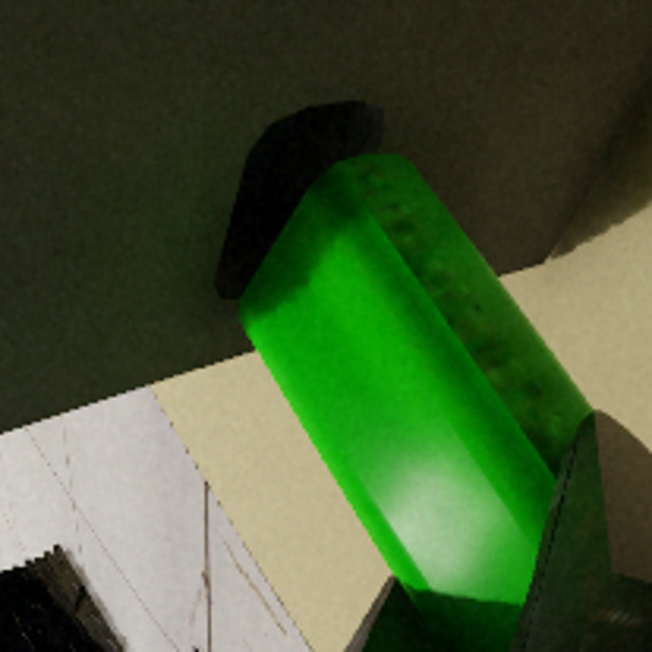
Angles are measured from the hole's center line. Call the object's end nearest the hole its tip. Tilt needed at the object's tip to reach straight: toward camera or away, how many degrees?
Away, 3°
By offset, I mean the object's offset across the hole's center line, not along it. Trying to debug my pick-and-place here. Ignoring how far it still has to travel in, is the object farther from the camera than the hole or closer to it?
Farther
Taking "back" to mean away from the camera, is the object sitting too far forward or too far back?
too far back
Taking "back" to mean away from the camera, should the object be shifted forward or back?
forward
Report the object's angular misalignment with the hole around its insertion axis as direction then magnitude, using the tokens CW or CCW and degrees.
CW 13
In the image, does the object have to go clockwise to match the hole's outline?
No.
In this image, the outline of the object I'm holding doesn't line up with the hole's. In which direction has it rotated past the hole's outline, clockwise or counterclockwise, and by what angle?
Clockwise, 13°.
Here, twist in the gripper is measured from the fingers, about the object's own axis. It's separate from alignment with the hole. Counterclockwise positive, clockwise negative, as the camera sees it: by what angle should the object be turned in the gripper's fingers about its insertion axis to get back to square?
-11°
